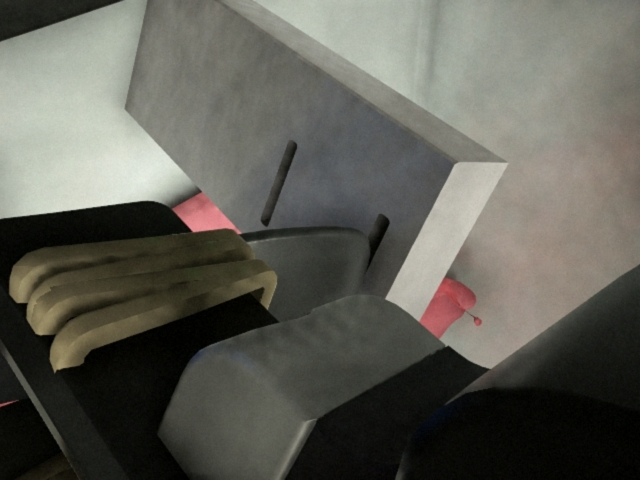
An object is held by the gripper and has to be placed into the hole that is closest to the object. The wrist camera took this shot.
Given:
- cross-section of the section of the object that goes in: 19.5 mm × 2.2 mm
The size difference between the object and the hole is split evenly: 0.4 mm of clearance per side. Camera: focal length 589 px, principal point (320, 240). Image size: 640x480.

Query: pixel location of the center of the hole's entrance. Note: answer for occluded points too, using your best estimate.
(363, 262)
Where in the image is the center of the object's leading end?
(362, 271)
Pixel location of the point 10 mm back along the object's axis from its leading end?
(323, 278)
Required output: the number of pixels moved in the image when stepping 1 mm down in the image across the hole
5.5
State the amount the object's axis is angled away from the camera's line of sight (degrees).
42°
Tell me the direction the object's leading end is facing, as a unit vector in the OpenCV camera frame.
[0.70, -0.09, 0.70]
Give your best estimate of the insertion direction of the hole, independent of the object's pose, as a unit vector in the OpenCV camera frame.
[0.72, -0.09, 0.69]
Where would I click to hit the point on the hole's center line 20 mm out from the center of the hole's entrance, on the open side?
(280, 276)
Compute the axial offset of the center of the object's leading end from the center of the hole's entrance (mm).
1 mm
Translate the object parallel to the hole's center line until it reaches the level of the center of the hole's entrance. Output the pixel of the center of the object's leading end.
(367, 270)
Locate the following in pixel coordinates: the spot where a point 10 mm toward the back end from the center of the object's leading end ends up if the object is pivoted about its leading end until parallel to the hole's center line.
(323, 278)
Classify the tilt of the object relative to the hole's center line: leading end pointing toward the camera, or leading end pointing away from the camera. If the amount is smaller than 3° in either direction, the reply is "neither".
neither
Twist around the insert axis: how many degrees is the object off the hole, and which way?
9°, counterclockwise
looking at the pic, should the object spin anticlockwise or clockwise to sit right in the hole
clockwise
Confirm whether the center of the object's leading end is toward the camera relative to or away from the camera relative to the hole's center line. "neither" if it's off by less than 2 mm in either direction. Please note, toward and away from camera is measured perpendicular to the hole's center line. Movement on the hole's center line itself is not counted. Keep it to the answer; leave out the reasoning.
neither
